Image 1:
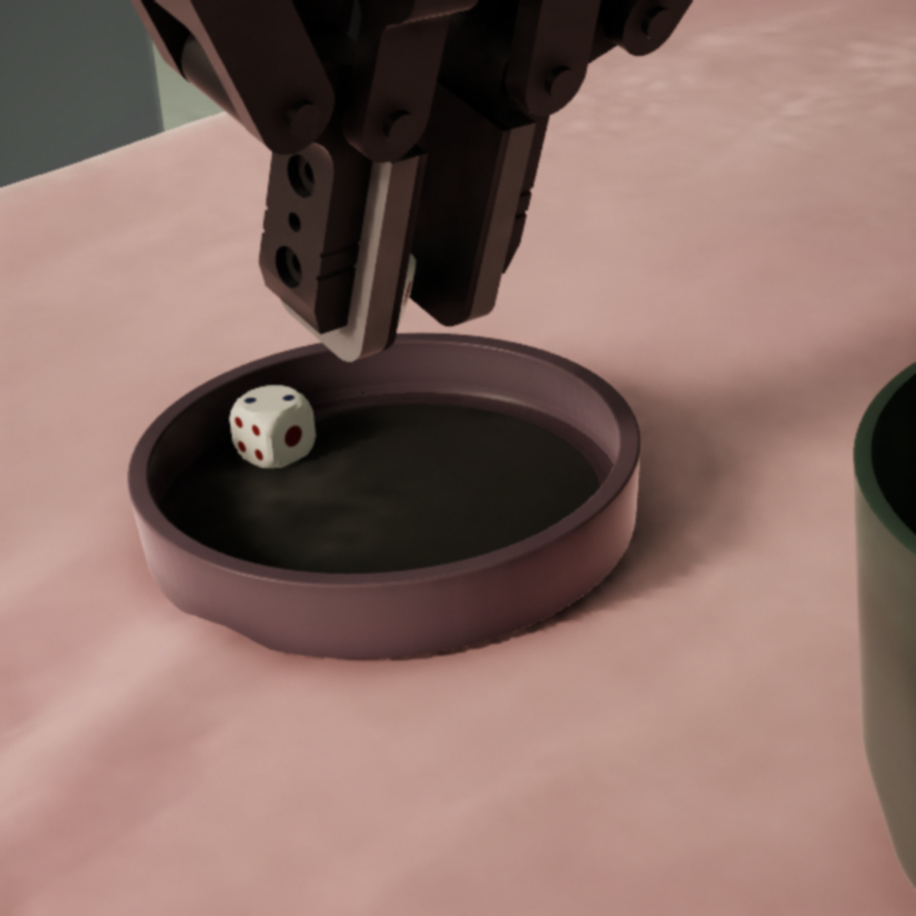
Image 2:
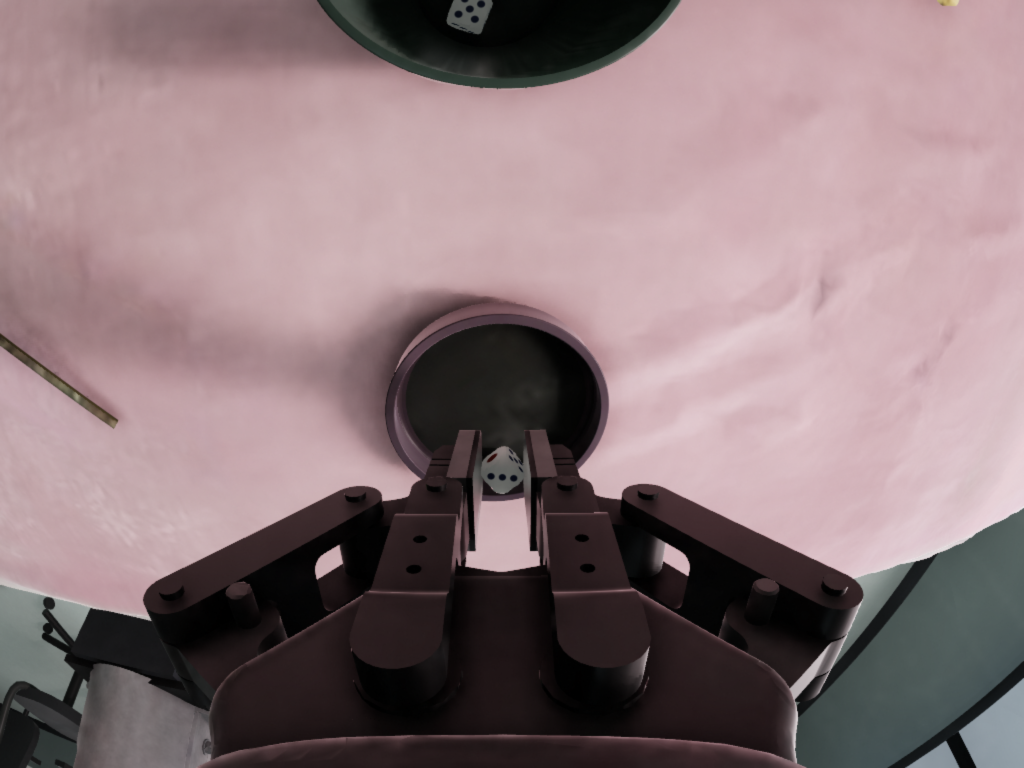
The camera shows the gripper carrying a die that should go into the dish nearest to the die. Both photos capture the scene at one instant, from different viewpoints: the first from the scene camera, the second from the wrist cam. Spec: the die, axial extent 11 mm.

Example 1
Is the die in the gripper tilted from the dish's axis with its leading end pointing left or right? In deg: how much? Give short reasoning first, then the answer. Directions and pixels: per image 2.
Leading end at [503, 462]
10 mm back along its center line: [502, 476]
If it were straight, that would be at [505, 483]
The difference has a component of 2.2 px left
At about 3.21 px/mm, that's 2.2 / 3.21 = 0.7 mm
Its tail end leans asin(0.7 / 10) = 4° that way, so its leading end points right
Answer: right, 4 deg

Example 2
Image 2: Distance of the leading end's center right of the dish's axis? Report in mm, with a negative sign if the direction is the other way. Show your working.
Leading end at [503, 462], dish at [498, 419]
Gap along the axis ≈ 23.8 mm
Pushed straight in, it lands at [498, 421]
Its miss has a component of 0.8 px left
Scale that way ≈ 2.73 px/mm
Offset = 0.8 / 2.73 = 0.3 mm
Answer: -0.3

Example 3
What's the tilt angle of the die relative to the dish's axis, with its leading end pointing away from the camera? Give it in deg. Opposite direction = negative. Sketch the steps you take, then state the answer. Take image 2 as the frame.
If it were straight, the die would be seen about 40° from end-on
It's seen about 25° from end-on
Its tail end leans 40 - 25 = 15° towards the camera, so its leading end points away from the camera
Answer: 15

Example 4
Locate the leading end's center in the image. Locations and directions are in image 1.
[368, 312]

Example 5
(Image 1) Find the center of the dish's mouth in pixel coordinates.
[383, 446]

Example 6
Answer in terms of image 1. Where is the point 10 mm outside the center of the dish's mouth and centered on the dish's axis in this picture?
[378, 392]

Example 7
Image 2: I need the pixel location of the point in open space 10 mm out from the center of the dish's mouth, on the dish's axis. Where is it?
[500, 436]

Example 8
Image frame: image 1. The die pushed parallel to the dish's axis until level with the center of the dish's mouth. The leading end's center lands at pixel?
[381, 444]
